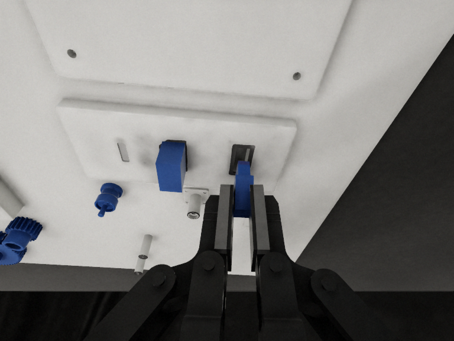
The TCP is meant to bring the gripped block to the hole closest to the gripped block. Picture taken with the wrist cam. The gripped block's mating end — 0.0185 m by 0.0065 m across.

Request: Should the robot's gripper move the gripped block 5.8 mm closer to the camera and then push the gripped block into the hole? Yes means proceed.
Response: No. Swing the gripped block's tail end 10° closer to the camera, pivoting on its leading end. Then make that move, and push it straight in.

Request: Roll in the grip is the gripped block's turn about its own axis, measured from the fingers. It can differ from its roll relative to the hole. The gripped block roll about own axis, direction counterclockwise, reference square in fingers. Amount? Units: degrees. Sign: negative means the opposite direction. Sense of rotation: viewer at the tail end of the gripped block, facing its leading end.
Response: -6

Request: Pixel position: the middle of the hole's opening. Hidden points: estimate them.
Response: (241, 161)

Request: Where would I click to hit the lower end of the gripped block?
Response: (241, 170)

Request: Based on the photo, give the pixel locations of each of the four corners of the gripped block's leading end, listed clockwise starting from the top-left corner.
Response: (237, 160), (249, 161), (245, 179), (234, 178)

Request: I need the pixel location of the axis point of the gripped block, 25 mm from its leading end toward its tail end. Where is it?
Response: (242, 211)

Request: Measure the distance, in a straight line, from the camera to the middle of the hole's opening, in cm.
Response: 13.8 cm

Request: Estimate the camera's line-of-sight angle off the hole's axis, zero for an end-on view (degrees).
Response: 44°

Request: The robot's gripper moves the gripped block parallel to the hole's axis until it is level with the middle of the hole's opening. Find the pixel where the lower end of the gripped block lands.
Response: (241, 168)

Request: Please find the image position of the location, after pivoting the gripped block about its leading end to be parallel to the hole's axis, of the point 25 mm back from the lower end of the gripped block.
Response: (242, 206)
